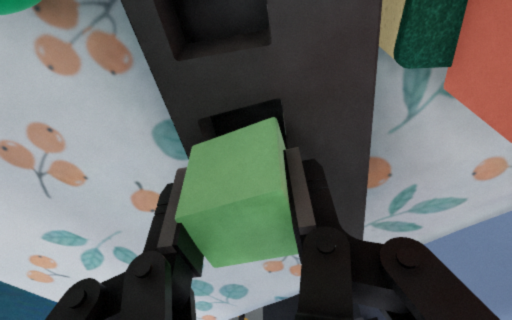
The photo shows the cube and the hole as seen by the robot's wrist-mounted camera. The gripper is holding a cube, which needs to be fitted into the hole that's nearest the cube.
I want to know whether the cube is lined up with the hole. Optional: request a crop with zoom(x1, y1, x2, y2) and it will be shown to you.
zoom(170, 70, 370, 270)
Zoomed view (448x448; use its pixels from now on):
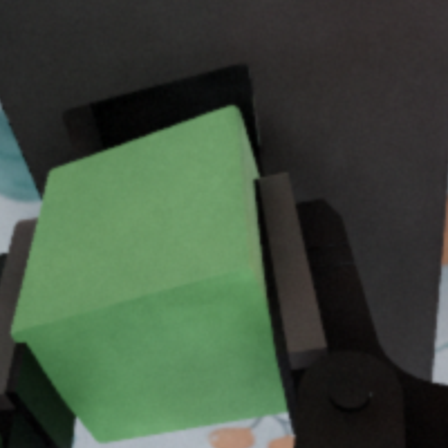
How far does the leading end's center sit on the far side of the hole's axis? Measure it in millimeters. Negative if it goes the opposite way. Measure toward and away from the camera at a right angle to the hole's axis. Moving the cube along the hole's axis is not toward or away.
1.8
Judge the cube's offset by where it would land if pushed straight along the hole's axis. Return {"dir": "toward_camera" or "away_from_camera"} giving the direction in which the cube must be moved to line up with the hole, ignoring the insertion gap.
{"dir": "toward_camera"}
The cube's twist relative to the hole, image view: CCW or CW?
CCW
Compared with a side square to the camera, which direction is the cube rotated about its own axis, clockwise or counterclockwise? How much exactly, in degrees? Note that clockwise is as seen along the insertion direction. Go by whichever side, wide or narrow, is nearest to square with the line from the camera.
counterclockwise, 19°
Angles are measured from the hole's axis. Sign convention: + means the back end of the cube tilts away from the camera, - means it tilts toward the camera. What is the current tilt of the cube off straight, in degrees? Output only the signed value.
+2
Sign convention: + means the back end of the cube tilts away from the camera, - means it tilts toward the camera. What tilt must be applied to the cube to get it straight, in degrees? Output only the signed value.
-2
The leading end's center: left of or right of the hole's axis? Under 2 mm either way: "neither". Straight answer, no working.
neither
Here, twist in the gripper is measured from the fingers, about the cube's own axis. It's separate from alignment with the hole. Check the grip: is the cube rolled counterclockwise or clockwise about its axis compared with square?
counterclockwise
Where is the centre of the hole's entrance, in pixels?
[170, 160]
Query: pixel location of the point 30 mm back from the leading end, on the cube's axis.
[167, 325]
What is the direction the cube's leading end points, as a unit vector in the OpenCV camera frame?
[-0.02, -0.66, 0.75]
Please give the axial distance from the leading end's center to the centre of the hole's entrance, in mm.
12.4 mm
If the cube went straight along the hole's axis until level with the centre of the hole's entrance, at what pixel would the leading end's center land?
[169, 167]
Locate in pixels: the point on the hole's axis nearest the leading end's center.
[169, 196]
